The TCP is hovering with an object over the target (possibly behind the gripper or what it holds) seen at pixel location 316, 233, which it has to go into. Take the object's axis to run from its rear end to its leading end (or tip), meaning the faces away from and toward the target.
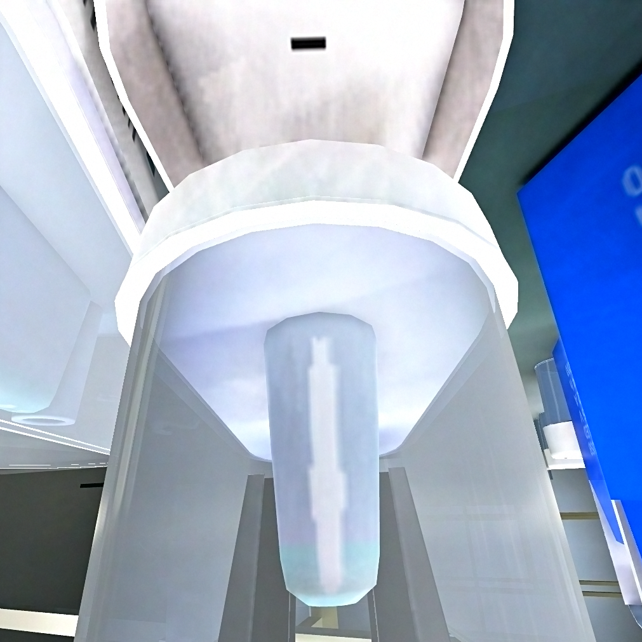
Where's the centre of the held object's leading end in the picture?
[321, 372]

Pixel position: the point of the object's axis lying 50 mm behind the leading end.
[329, 536]

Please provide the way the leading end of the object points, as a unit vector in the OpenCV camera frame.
[-0.05, -0.86, 0.50]

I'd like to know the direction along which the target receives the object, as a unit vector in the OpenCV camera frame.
[-0.04, -0.92, 0.40]

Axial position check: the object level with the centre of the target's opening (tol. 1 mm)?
No

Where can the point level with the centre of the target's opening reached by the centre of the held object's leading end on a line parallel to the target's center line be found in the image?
[318, 268]

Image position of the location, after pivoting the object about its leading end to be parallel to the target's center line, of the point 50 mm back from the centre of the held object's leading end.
[327, 535]

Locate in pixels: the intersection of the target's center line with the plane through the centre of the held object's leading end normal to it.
[320, 351]

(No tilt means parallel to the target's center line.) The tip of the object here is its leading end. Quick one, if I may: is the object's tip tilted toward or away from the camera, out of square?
Away

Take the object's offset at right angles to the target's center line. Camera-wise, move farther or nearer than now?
Nearer

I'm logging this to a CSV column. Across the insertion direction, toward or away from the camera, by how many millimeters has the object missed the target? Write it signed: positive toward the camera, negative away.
-22.1

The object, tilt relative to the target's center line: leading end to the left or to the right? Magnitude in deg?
Left, 1°

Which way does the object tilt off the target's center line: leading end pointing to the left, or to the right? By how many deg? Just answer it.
Left, 1°

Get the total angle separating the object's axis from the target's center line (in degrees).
7°
